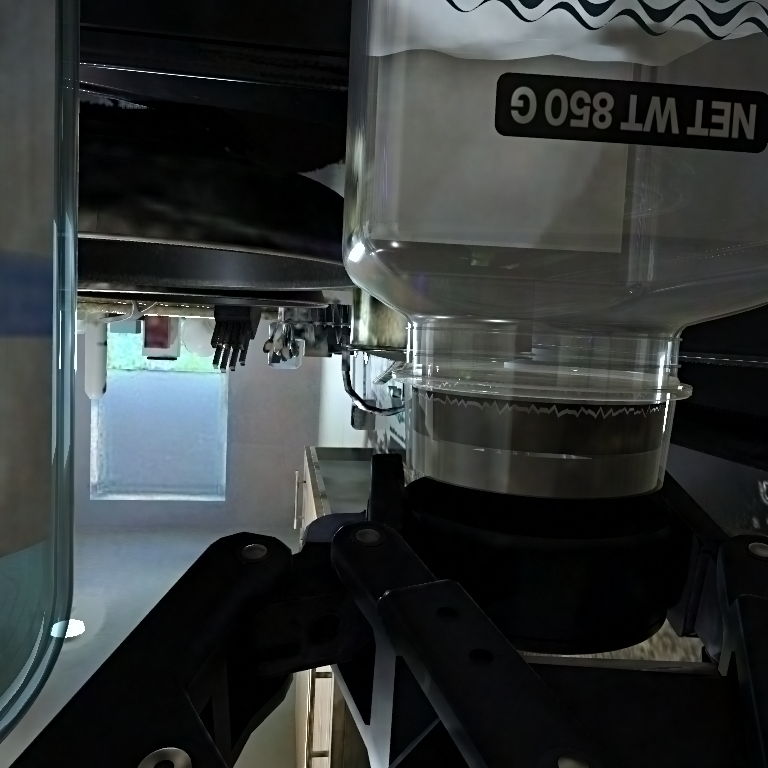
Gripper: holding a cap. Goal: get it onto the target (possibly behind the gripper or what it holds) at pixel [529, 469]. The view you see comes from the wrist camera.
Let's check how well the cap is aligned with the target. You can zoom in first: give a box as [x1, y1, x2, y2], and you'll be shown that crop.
[308, 280, 768, 740]
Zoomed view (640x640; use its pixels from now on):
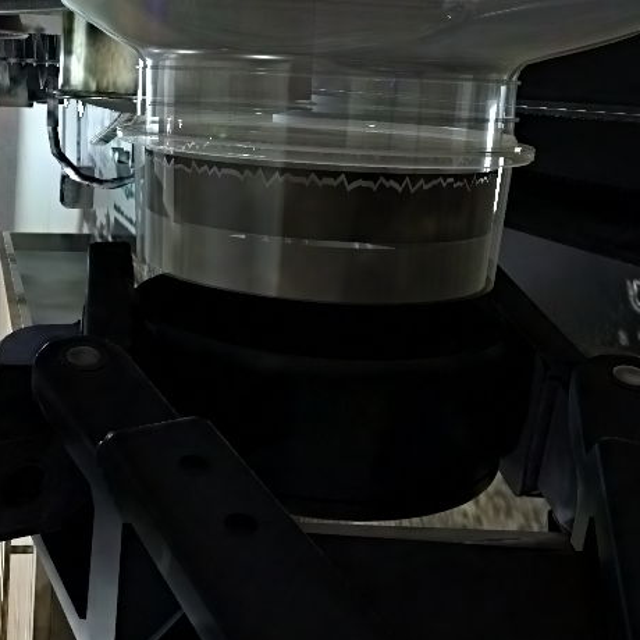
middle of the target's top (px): (308, 263)
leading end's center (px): (311, 304)
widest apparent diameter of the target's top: 358 px
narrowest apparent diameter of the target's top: 66 px
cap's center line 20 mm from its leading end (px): (303, 433)
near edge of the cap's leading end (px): (308, 361)
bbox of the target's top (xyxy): [136, 233, 493, 305]
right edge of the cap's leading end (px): (507, 322)
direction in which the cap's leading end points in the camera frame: [0.04, -0.99, -0.10]
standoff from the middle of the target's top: 7.6 mm
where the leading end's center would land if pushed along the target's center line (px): (314, 254)
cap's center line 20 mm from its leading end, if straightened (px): (303, 435)
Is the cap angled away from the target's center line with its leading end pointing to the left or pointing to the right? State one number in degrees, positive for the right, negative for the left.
0
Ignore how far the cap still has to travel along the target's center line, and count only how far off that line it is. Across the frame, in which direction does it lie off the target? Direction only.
right
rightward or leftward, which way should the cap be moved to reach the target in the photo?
leftward
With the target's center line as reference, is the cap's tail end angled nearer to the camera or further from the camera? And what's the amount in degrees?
further, 2°
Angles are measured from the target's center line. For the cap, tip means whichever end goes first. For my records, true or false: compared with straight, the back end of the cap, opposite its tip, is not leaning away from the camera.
False
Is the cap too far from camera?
Yes
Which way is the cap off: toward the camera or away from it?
Away from the camera, 7.8 mm.
